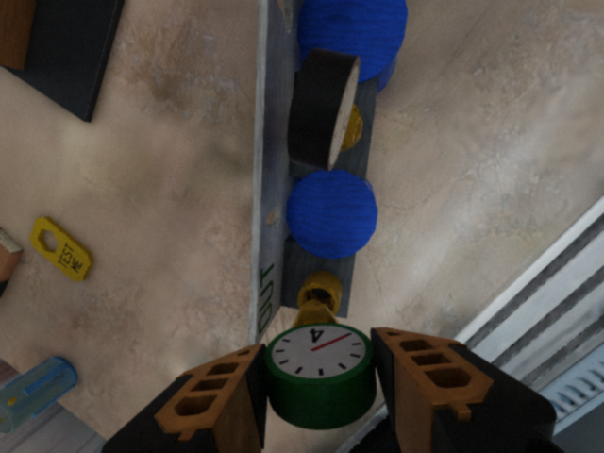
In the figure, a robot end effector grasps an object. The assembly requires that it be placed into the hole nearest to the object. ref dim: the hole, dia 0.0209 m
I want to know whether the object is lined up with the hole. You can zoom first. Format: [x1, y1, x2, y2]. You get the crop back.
[260, 270, 360, 370]
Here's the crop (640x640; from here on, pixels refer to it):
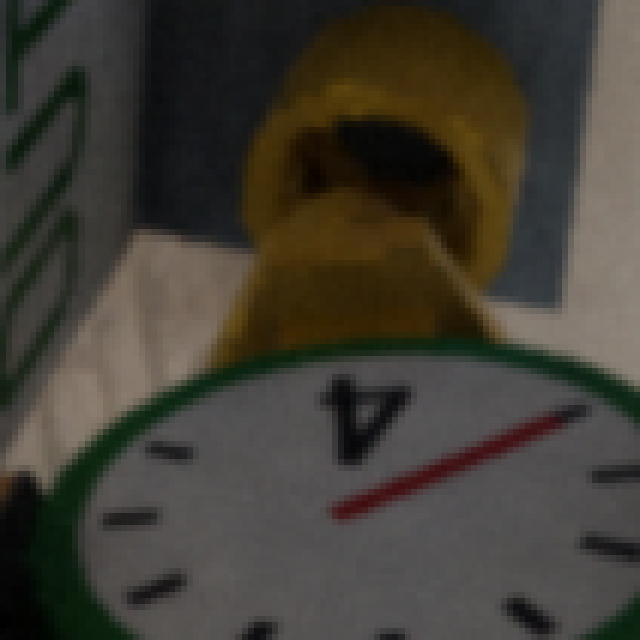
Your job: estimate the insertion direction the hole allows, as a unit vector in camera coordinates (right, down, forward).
[0.23, -0.23, 0.95]
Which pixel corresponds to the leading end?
[345, 251]
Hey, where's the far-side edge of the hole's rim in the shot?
[343, 295]
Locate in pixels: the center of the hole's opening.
[373, 211]
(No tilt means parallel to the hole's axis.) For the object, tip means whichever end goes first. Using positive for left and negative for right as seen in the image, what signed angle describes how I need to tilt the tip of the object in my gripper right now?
-11°
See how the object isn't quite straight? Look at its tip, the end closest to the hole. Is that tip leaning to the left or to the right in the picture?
Left
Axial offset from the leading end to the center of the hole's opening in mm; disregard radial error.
7.9 mm
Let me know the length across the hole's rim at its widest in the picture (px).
207
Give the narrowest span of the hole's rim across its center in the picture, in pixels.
178
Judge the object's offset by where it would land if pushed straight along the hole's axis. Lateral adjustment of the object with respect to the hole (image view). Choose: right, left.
Right
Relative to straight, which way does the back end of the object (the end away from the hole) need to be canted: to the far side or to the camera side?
Far side
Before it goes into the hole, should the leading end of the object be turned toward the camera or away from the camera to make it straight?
toward
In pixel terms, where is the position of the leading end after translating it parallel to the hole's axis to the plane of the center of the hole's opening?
[359, 213]
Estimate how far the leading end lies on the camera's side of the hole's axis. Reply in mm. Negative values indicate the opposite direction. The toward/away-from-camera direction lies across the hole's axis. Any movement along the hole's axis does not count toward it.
-0.8
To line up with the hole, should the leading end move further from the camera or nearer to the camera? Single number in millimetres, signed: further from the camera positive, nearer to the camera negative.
-0.8
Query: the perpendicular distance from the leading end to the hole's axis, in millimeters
1.6
